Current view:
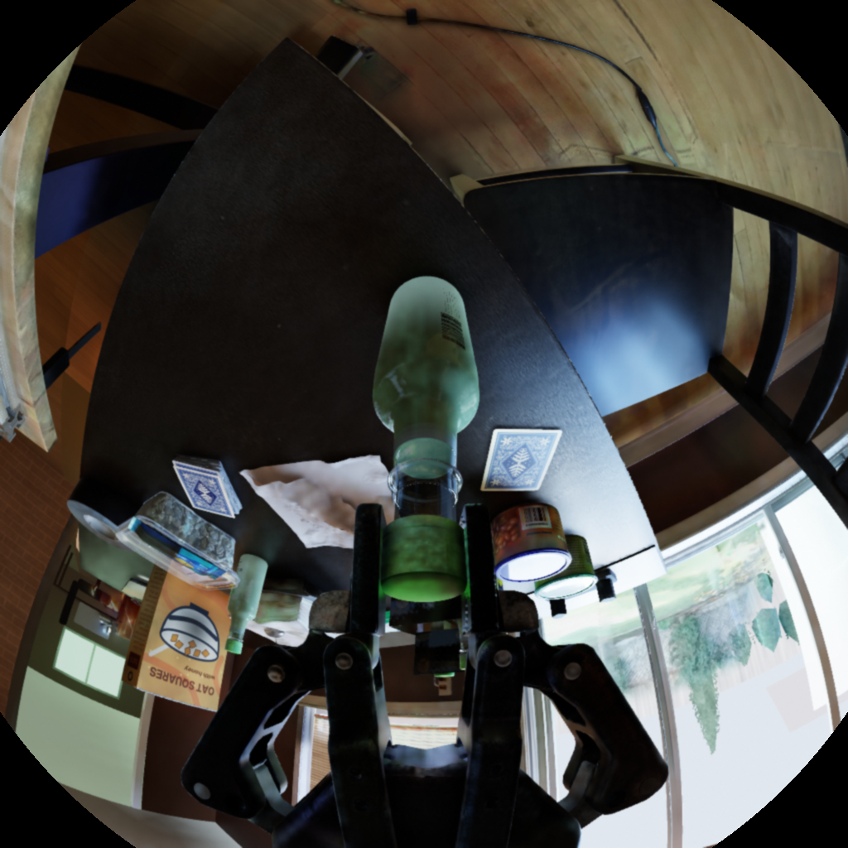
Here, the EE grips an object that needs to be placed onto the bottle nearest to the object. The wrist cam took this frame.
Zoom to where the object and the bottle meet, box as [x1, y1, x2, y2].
[350, 450, 500, 600]
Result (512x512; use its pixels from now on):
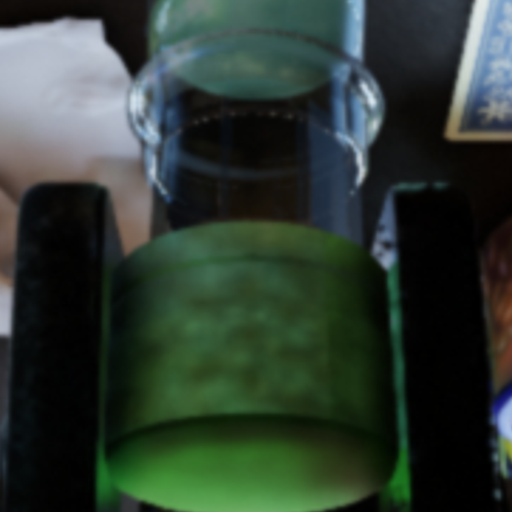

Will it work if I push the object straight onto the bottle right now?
Yes. It's lined up and straight, so push it straight on.
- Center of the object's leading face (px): (249,293)
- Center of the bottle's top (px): (252,272)
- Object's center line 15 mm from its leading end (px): (250,445)
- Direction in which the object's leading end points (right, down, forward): [0.00, -0.68, 0.73]
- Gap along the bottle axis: 2 mm
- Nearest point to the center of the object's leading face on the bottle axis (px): (252,293)
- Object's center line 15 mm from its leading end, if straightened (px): (247,445)
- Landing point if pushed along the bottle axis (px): (250,272)
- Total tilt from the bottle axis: 1 degree
